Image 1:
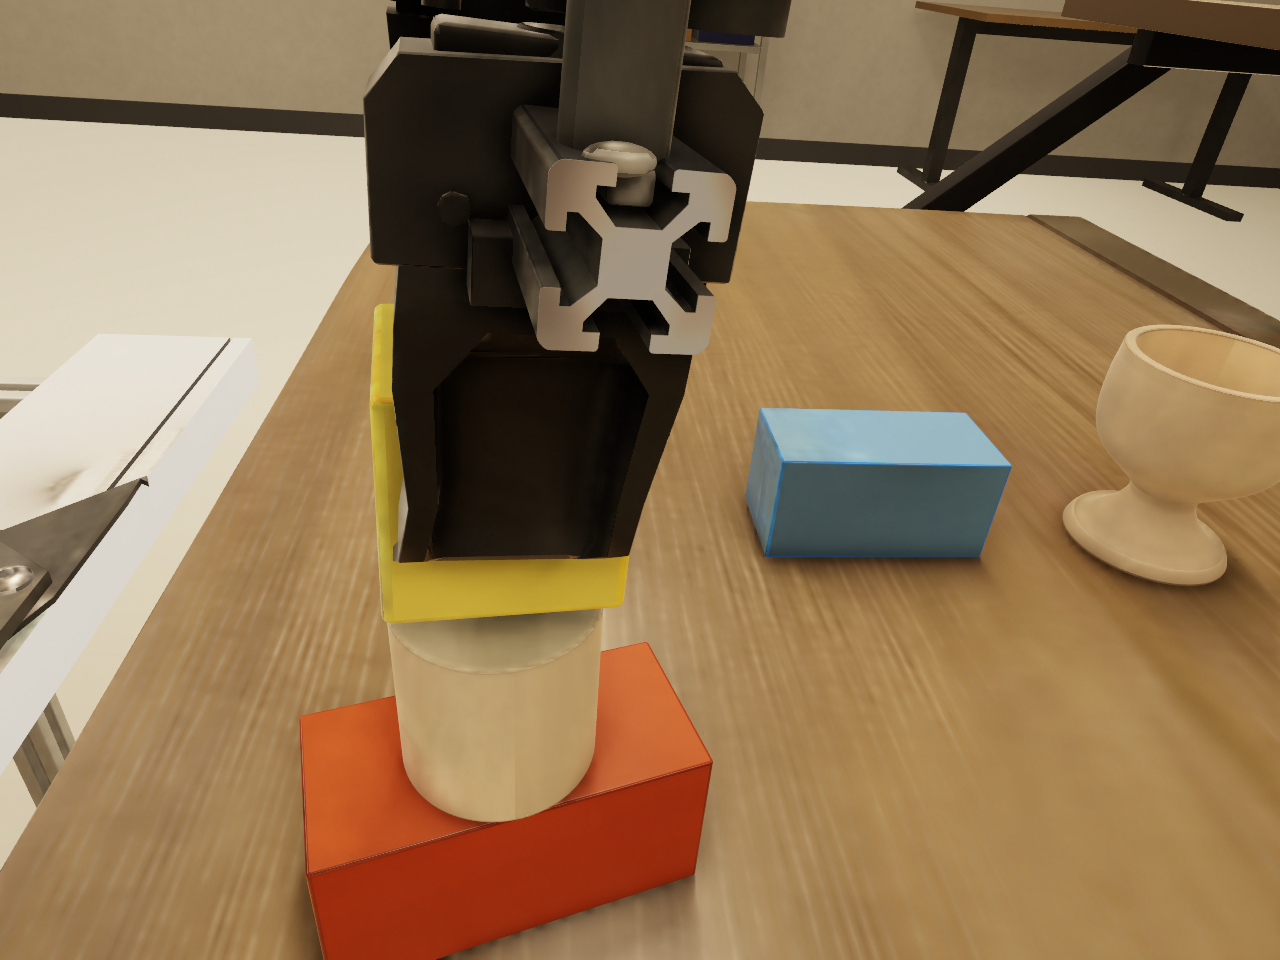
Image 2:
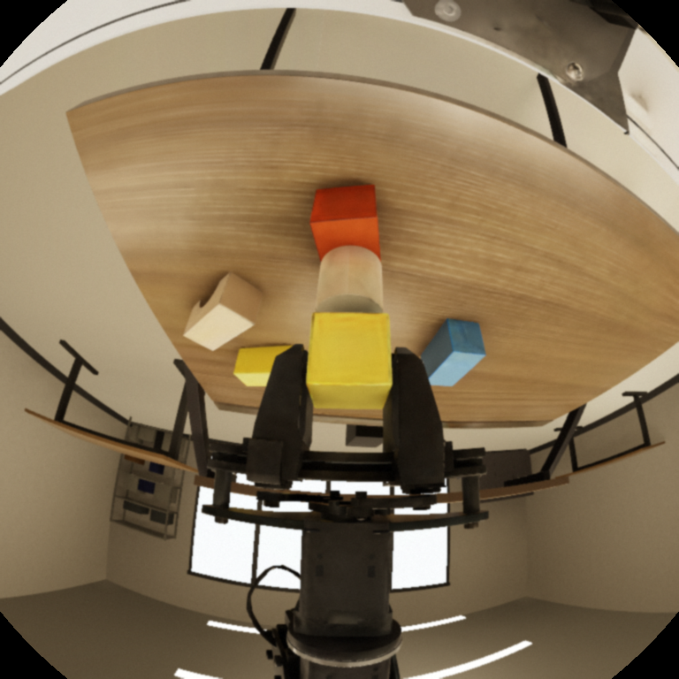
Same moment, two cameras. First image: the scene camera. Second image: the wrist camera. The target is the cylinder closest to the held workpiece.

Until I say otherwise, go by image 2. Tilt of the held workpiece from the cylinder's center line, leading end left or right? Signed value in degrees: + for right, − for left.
-1
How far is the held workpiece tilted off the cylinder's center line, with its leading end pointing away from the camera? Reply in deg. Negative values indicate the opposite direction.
-2
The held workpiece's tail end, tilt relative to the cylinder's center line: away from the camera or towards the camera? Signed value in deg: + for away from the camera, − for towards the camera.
2
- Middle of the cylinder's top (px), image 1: [496, 594]
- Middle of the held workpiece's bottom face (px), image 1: [496, 547]
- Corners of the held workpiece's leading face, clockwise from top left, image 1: [384, 493], [583, 487], [625, 610], [381, 627]
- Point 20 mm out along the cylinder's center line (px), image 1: [493, 471]
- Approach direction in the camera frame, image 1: [-0.07, 0.84, 0.53]
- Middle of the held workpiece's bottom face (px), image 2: [350, 331]
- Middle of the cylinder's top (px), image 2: [349, 316]
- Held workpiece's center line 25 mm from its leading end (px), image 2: [349, 388]
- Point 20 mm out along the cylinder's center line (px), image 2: [347, 357]
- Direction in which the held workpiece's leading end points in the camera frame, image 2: [0.03, -0.87, 0.49]
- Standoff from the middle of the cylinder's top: 8 mm
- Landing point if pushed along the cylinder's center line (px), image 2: [350, 317]
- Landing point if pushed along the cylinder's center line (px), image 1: [497, 590]
